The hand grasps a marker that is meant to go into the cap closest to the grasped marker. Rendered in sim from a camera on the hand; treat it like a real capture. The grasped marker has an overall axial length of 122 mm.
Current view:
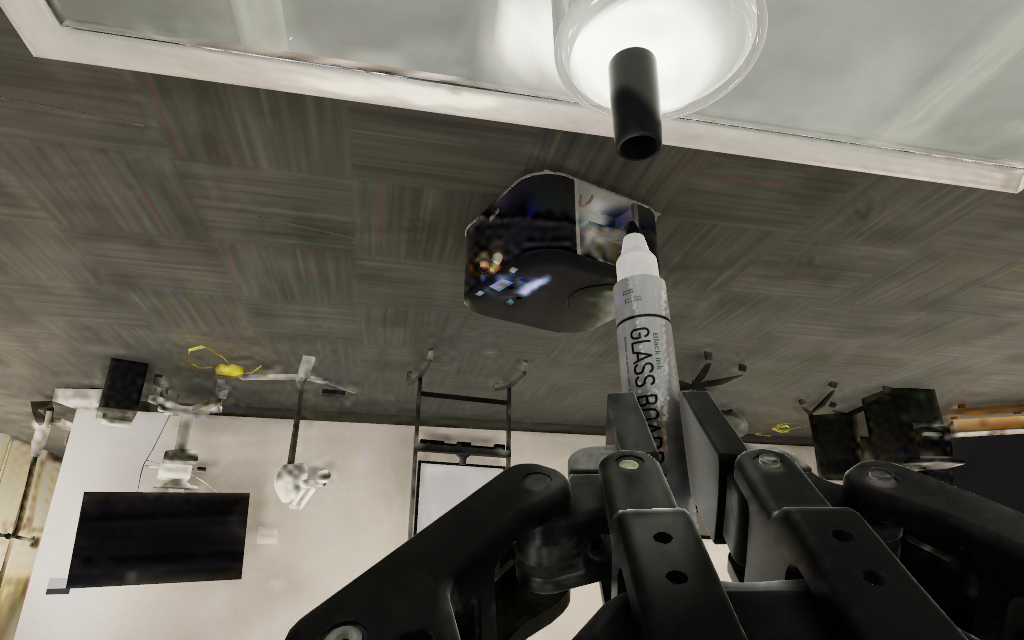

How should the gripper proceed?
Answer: Swing the marker's rear end 5 deg further from the camera, pivoting on its leading end. Move the marker 4.2 mm to the right and 8.8 mm further from the camera. Then push it straight in.
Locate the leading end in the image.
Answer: (631, 221)
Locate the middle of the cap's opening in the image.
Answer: (638, 147)
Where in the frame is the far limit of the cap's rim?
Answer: (639, 159)
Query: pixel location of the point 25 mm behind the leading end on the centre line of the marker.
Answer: (639, 289)
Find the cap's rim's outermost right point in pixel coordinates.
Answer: (658, 145)
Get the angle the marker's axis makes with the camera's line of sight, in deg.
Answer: 55
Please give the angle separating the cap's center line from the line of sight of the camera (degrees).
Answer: 53
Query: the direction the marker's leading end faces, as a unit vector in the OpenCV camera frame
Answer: [-0.01, -0.89, 0.46]
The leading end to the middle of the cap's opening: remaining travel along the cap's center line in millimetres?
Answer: 34.6 mm
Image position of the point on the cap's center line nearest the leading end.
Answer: (646, 234)
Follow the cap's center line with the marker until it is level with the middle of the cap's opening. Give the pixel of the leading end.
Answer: (625, 133)
